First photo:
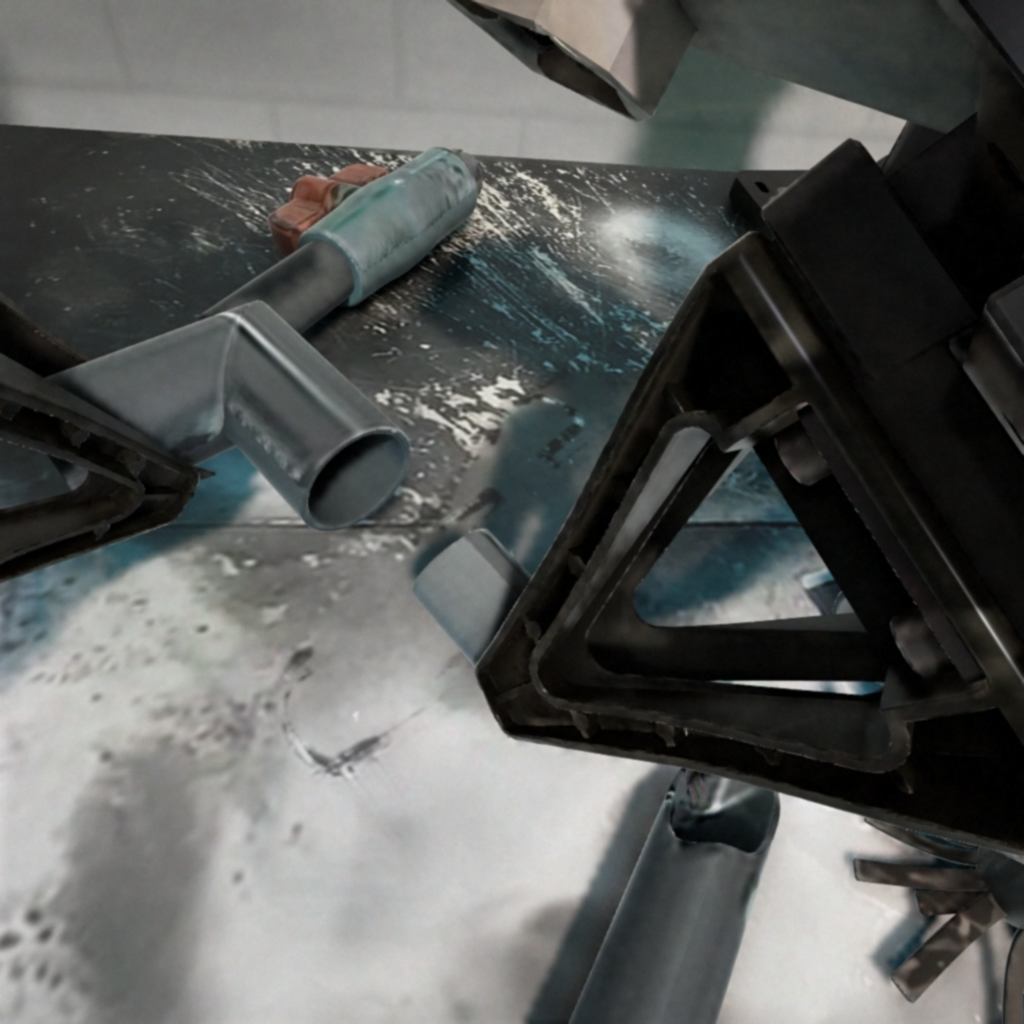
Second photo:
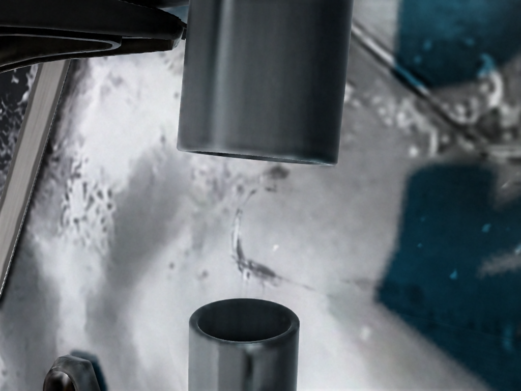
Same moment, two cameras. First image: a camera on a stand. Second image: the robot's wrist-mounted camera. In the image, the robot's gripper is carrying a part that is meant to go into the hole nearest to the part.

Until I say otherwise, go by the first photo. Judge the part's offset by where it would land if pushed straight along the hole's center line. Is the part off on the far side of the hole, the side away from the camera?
No
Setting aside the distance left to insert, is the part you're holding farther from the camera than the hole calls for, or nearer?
Nearer
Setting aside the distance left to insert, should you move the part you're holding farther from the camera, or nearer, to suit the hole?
Farther
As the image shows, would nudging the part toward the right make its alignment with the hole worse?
Yes
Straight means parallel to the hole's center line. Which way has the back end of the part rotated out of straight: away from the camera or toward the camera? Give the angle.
Away from the camera, 6.3°
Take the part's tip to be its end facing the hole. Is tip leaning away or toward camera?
toward
